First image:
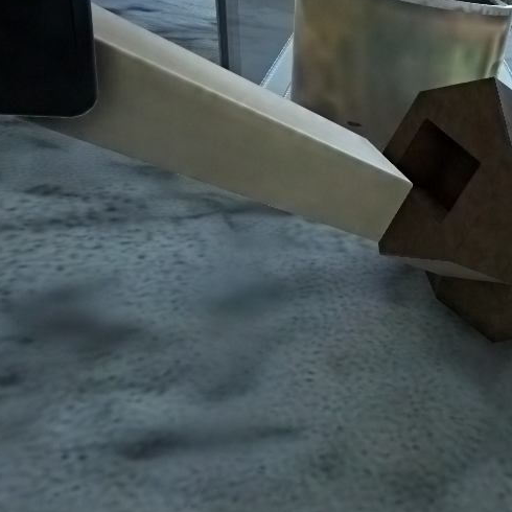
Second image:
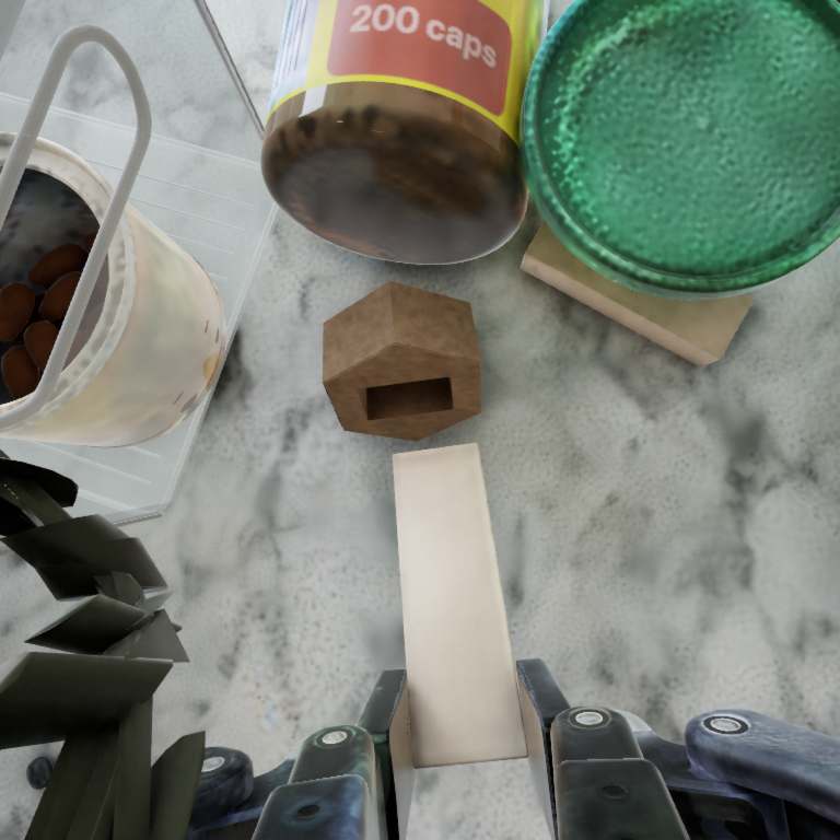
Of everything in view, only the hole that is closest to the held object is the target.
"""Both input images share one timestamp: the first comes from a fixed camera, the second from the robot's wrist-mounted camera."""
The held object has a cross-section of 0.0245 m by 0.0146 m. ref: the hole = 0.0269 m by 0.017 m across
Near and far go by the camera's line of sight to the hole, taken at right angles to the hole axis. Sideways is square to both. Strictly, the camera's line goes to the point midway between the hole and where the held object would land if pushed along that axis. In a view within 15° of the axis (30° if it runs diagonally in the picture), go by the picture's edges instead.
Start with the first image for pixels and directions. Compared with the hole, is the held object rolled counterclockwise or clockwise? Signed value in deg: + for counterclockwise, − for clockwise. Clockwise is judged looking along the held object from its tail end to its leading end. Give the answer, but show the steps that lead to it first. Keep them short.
Across its leading end, its midline runs from [356, 216] to [389, 159]
Matched to the hole, that would run from [355, 215] to [389, 160]
So it's rolled about 1° counterclockwise
Answer: +1

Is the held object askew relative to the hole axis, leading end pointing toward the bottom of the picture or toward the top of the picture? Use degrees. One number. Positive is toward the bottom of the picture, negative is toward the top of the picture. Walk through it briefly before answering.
Leading end at [372, 188]
50 mm back along its center line: [127, 84]
If it were straight, that would be at [128, 81]
The difference has a component of 3.4 px toward the bottom of the picture
At about 6.29 px/mm, that's 3.4 / 6.29 = 0.5 mm
Its tail end leans asin(0.5 / 50) = 1° that way, so its leading end points toward the top of the picture
Answer: -1

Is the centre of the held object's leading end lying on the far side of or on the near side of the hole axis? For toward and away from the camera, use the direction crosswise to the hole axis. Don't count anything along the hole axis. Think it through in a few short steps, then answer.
The first image: leading end at [372, 188], hole at [432, 168]
The second image: leading end at [437, 459], hole at [407, 399]
Let g be the gap along the axis, d the offset away from the first image's camera, and s the offset downward in the first image
s ≈ 10.1 mm
In the first image it looks 9.8 mm out along the axis: 0.79 g + 0.62 d - 0.03 s = 9.8
In the second image it looks 7.1 mm across the axis (right is positive): -0.96 d + 0.29 s = 7.1
Solving: g = 16.2 mm, d = -4.3 mm
Answer: Near side

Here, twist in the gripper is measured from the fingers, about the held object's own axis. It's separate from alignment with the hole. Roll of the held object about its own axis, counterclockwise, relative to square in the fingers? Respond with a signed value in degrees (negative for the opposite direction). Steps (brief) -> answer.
Across its leading end, its midline runs from [356, 216] to [389, 159]
Square in the fingers, that would run from [355, 215] to [389, 160]
So it's rolled about 2° counterclockwise
Answer: +2
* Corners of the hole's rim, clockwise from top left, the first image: [426, 117], [481, 163], [440, 225], [391, 173]
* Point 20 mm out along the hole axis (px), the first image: [368, 135]
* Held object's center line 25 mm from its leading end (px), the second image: [446, 541]
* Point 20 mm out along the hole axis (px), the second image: [412, 458]
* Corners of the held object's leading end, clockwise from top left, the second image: [391, 453], [477, 441], [479, 464], [399, 475]
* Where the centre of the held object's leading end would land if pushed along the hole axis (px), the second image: [431, 412]
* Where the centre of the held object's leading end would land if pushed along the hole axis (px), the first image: [425, 211]

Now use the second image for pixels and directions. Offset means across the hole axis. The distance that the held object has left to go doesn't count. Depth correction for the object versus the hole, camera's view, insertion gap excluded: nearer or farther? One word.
nearer

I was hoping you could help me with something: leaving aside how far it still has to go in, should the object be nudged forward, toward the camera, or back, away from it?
forward
